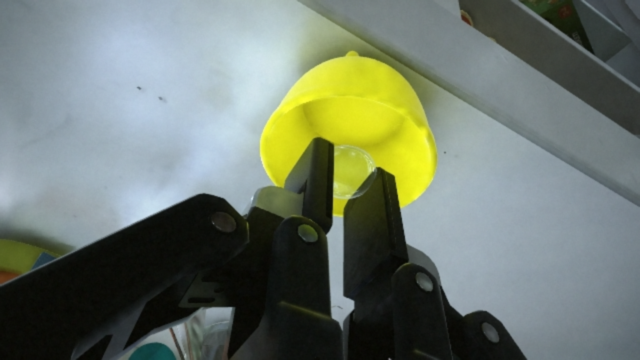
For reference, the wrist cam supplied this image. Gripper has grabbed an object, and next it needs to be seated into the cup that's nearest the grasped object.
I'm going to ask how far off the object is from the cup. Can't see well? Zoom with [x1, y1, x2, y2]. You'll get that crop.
[190, 0, 480, 290]
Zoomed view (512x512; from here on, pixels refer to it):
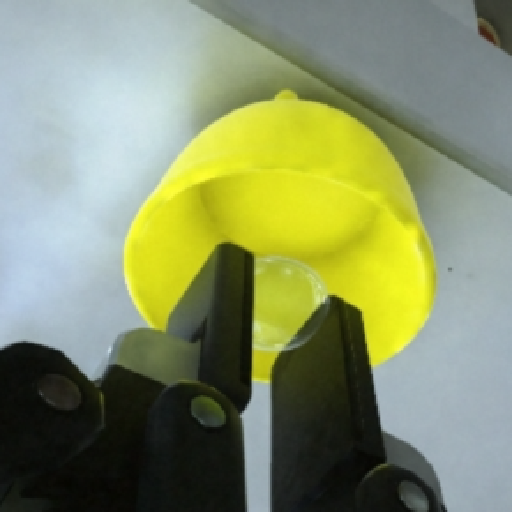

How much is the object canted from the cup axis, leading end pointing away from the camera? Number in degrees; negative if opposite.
10

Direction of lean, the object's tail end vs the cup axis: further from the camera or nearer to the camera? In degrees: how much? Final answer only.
Nearer, 10°

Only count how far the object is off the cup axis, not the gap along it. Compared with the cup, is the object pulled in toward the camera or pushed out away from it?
Pulled in
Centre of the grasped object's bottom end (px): [273, 295]
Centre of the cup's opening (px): [275, 290]
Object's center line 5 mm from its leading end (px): [274, 312]
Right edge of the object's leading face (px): [325, 300]
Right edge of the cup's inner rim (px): [421, 311]
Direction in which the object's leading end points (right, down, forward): [0.04, -0.62, 0.79]
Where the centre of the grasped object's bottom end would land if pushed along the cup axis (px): [276, 277]
